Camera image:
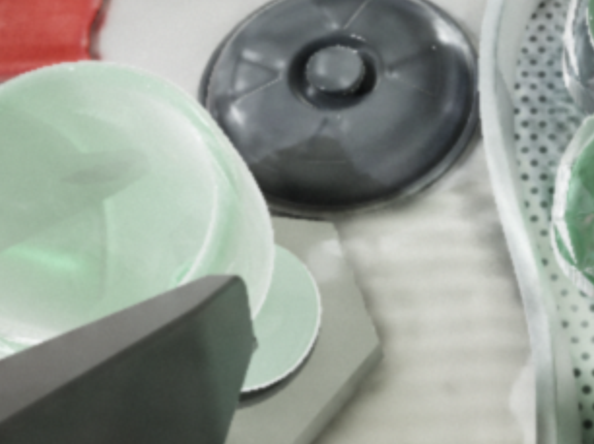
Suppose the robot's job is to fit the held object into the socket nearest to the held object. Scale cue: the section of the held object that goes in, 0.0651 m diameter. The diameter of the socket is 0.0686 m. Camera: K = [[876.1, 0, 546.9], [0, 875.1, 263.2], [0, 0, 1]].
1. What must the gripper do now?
Tilt the held object's back end 11° toward the top of the picture, pivoting on its leading end. Move the held object 6.0 mm to the left and 3.3 mm toward the bottom of the picture. Then push it straight in.

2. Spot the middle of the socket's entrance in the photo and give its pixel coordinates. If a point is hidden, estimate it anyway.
(232, 326)

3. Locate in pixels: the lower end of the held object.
(243, 314)

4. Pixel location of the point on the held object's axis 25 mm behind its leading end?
(224, 302)

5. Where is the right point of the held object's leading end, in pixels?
(320, 315)

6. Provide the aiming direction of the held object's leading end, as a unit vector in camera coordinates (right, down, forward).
[-0.04, 0.24, 0.97]

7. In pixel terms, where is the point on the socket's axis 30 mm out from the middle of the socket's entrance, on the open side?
(209, 300)

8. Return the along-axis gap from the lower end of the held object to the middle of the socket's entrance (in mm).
6.6 mm

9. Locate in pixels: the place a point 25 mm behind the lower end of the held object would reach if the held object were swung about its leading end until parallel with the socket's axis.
(225, 291)

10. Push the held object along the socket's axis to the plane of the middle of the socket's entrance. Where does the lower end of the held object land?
(247, 319)

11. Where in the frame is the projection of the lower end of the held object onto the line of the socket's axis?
(228, 321)

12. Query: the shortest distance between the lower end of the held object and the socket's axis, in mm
6.9 mm
